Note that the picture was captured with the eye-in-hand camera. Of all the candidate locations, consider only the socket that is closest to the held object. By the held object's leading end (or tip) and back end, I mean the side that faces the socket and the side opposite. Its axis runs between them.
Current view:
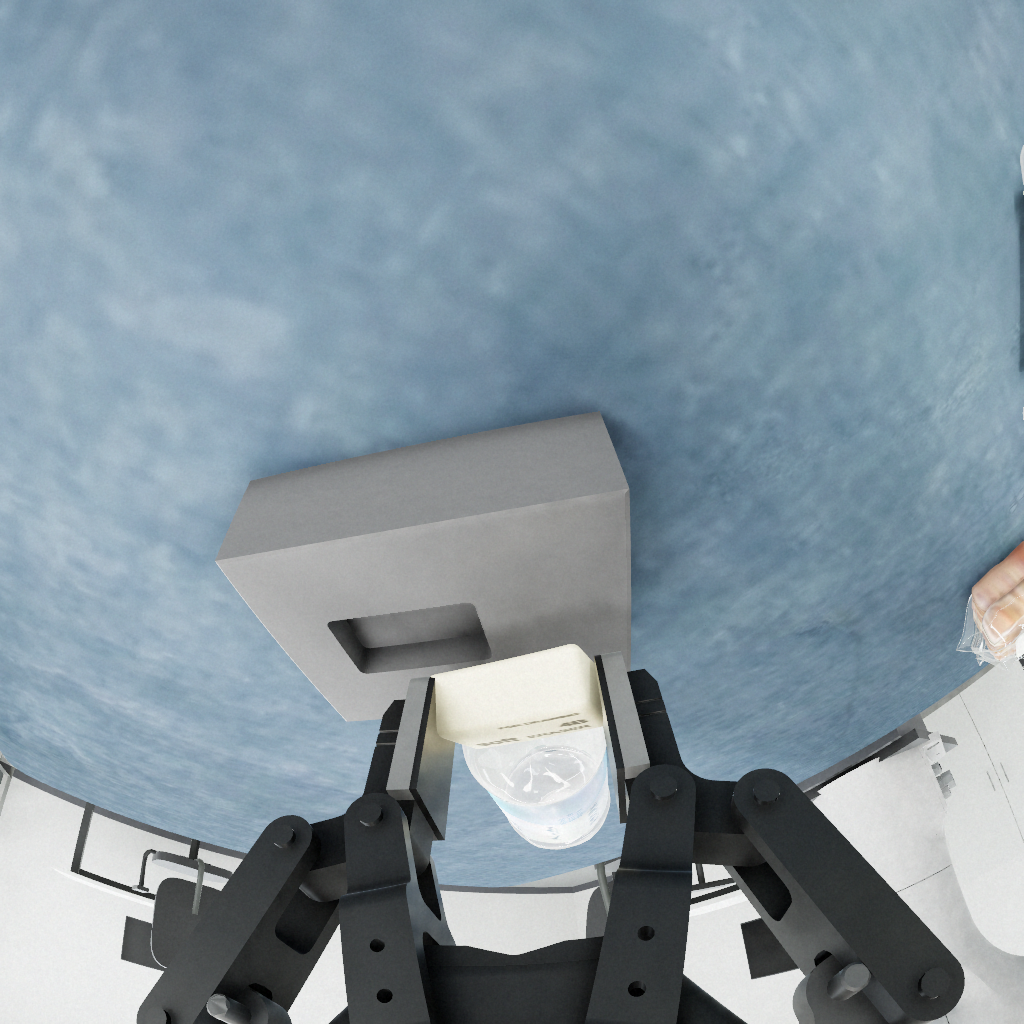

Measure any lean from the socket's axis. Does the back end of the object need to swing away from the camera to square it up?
No

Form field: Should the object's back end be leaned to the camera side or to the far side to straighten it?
The back end should be leaned 12° to the camera side.

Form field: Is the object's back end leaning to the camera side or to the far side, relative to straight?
The back end leans 12° to the far side.

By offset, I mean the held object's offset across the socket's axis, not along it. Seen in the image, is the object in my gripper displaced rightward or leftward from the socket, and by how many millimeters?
Rightward, 28 mm

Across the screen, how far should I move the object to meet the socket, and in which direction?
28 mm to the left

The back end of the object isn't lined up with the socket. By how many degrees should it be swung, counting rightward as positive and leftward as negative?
-2°

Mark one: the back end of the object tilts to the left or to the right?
right

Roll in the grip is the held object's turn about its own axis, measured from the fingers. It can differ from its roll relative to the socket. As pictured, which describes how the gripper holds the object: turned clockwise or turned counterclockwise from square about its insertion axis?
It's held turned counterclockwise from square.

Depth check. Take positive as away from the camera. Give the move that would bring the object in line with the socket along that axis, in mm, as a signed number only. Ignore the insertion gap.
+5

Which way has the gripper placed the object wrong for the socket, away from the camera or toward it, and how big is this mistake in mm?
Toward the camera, 5 mm.

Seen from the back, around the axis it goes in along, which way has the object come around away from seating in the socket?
Counterclockwise

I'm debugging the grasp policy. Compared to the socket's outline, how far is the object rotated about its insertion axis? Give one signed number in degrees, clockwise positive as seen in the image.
-14°

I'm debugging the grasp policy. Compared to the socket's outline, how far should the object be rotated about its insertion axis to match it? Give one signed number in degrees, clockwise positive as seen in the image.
14°
